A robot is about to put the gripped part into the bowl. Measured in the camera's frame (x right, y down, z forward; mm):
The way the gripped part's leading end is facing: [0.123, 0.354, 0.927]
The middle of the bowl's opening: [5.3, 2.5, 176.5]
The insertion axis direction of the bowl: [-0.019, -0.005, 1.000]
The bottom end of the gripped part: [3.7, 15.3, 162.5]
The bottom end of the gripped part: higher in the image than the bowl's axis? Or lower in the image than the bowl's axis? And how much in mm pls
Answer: 13 mm lower
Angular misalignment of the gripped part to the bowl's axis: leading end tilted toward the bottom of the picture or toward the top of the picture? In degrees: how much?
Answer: 21° down
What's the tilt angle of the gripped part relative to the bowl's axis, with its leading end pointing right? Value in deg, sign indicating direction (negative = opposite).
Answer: 8
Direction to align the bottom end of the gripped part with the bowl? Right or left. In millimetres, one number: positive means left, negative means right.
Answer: -2
